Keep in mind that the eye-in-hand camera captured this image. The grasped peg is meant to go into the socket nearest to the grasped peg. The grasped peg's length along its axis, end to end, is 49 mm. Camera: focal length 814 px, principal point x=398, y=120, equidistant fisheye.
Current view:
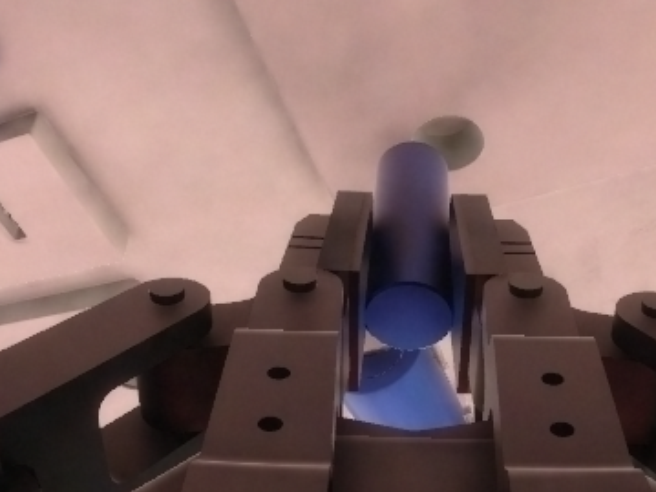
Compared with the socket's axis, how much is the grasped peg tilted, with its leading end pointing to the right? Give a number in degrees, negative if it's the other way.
3

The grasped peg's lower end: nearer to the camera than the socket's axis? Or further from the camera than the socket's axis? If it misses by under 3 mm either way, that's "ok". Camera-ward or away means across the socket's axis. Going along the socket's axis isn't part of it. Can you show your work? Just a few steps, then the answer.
Leading end at x=412, y=171, socket at x=447, y=144
Gap along the axis ≈ 8.8 mm
Pushed straight in, it lands at x=409, y=145
Its miss has a component of 3.4 px nearer to the camera
Scale that way ≈ 3.25 px/mm
Offset = 3.4 / 3.25 = 1.0 mm
So: ok

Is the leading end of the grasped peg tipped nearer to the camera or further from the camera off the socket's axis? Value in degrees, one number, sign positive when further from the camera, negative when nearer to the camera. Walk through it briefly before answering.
Leading end at x=412, y=171
30 mm back along its center line: x=410, y=252
If it were straight, that would be at x=422, y=275
The difference has a component of 21.4 px nearer to the camera
At about 3.33 px/mm, that's 21.4 / 3.33 = 6.4 mm
Its tail end leans asin(6.4 / 30) = 12° that way, so its leading end points further from the camera
So: 12

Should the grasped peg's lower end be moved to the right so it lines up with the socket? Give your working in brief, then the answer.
Leading end at x=412, y=171, socket at x=447, y=144
Gap along the axis ≈ 8.8 mm
Pushed straight in, it lands at x=409, y=145
Its miss has a component of 37.4 px to the left
Scale that way ≈ 4.32 px/mm
Offset = 37.4 / 4.32 = 8.7 mm
So: yes
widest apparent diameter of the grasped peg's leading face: 71 px
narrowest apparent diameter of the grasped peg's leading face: 61 px
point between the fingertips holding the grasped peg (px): x=410, y=254
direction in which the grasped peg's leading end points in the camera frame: [0.03, -0.46, 0.89]
